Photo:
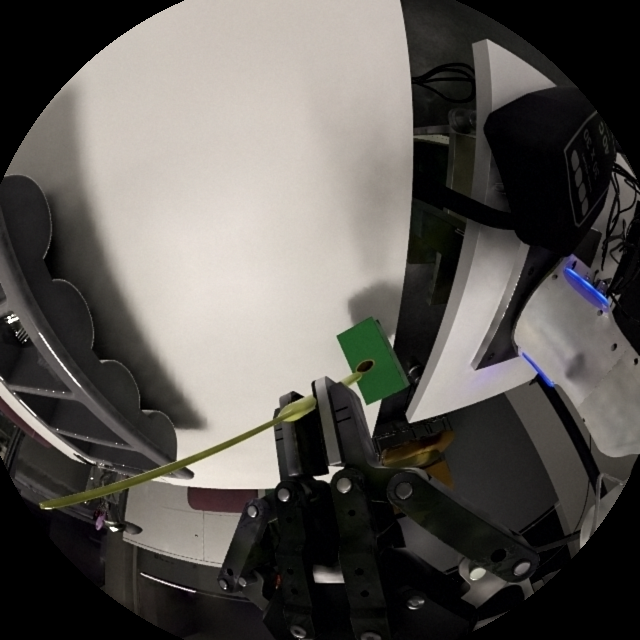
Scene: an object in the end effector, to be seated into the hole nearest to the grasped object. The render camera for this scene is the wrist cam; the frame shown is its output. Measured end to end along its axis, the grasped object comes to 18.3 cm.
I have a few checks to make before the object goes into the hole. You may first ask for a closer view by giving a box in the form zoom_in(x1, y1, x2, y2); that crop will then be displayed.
zoom_in(310, 320, 410, 420)
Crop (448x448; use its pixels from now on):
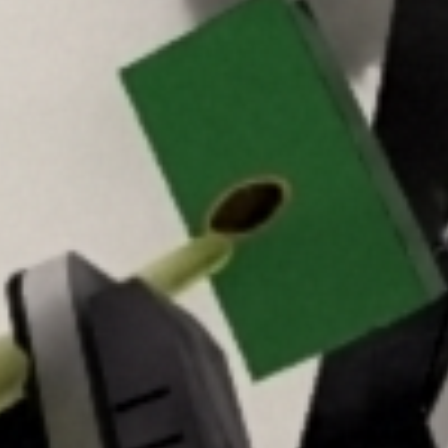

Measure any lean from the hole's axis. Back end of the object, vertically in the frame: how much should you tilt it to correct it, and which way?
7°, up

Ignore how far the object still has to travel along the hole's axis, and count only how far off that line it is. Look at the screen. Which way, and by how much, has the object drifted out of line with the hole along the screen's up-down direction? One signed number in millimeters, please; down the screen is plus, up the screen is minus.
+9 mm

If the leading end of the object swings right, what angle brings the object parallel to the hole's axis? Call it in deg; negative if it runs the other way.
3

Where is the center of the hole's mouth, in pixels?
(246, 208)

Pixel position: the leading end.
(205, 255)

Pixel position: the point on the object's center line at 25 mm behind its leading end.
(166, 277)

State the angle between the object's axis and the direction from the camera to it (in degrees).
15°

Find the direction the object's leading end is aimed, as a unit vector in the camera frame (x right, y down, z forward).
[0.37, 0.09, 0.92]

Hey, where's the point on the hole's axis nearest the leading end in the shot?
(204, 203)

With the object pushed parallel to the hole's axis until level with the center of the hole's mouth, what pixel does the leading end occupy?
(247, 253)
